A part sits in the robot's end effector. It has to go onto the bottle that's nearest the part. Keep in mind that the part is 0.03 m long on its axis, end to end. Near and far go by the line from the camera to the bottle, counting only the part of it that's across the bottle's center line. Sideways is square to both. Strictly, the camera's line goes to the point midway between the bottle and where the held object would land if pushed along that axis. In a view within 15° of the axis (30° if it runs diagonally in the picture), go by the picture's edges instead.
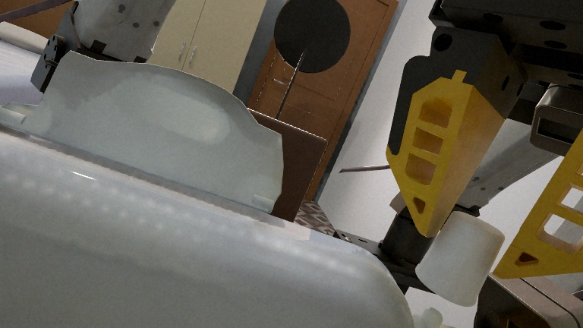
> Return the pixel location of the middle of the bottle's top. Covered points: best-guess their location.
(435, 311)
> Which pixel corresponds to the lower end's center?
(443, 285)
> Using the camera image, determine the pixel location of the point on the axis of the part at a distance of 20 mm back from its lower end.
(466, 244)
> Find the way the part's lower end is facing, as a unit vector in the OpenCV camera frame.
[-0.35, 0.91, 0.23]
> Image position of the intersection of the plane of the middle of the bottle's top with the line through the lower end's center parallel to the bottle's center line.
(434, 302)
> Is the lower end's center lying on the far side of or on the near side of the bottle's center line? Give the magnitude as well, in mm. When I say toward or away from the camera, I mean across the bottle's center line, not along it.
8.8 mm to the far side
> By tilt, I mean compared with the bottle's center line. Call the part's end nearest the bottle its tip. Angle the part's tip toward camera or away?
toward
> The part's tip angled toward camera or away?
away
